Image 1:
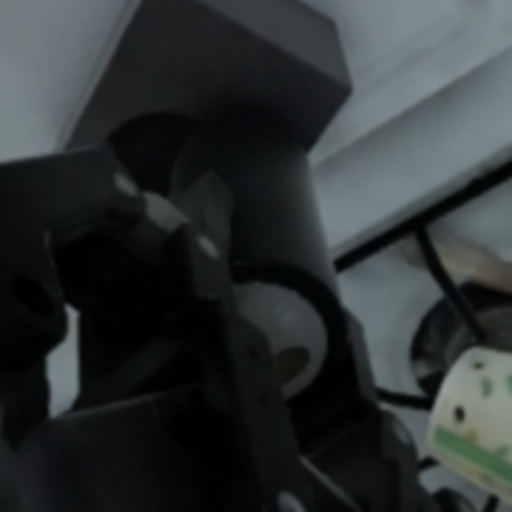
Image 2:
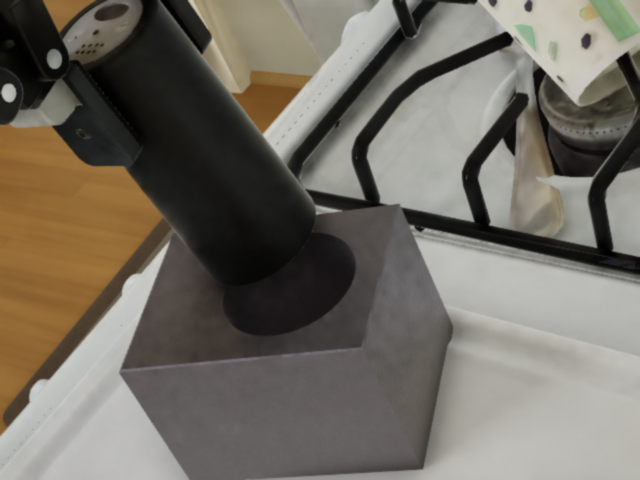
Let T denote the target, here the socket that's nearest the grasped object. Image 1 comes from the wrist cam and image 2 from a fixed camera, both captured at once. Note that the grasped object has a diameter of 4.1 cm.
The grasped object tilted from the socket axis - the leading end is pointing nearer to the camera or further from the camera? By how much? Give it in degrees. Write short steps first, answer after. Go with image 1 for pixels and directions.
If it were straight, the grasped object would be seen about 29° from end-on
It's seen about 20° from end-on
Its rear end leans 29 - 20 = 9° nearer to the camera, so its leading end points further from the camera
Final answer: Further, 9 degrees
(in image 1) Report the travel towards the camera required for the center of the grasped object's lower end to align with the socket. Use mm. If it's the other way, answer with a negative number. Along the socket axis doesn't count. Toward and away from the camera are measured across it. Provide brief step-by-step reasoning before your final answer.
Image 1: leading end at [241, 184], socket at [166, 182]
Image 2: leading end at [260, 236], socket at [288, 282]
Let g be the gap along the axis, d the offset away from image 1's camera, and s the offset to the right in image 1
s ≈ 22.0 mm
In image 1 it looks -2.3 mm out along the axis: 0.48 g + 0.87 d - 0.08 s = -2.3
In image 2 it looks 17.2 mm out along the axis: 0.78 g - 0.05 d + 0.63 s = 17.2
Solving: g = 4.1 mm, d = -2.9 mm
Final answer: -2.9
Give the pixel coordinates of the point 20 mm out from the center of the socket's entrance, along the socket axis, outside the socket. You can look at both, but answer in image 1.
[162, 216]
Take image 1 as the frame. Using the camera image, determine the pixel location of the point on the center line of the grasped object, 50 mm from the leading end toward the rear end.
[244, 257]
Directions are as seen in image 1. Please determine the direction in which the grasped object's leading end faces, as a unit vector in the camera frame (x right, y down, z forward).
[0.03, -0.48, 0.88]
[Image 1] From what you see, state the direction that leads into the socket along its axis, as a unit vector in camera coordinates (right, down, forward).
[0.03, -0.60, 0.80]
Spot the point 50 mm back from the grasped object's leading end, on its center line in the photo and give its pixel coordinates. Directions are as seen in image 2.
[177, 131]
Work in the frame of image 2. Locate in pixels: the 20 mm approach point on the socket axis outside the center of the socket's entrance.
[264, 237]
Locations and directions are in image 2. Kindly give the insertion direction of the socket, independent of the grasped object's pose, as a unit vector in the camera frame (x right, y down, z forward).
[0.35, 0.71, 0.62]
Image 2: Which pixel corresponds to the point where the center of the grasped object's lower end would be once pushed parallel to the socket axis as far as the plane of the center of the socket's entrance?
[265, 246]
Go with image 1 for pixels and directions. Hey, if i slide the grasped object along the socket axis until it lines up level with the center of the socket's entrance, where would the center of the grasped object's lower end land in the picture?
[241, 177]
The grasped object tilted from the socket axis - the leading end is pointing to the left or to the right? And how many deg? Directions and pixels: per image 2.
Right, 8 degrees
